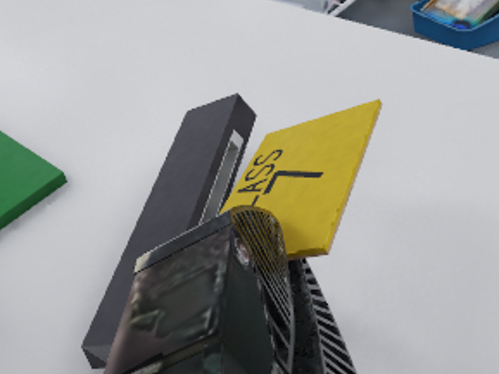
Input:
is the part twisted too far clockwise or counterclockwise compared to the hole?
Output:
clockwise
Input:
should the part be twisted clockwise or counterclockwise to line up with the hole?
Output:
counterclockwise
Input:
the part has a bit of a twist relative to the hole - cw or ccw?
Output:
cw
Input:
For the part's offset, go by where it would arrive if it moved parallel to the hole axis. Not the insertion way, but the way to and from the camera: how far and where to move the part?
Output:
4 mm farther from the camera
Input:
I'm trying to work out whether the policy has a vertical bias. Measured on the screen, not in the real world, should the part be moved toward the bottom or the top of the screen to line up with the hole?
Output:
Bottom
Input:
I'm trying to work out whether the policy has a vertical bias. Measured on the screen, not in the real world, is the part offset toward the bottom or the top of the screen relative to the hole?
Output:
Top
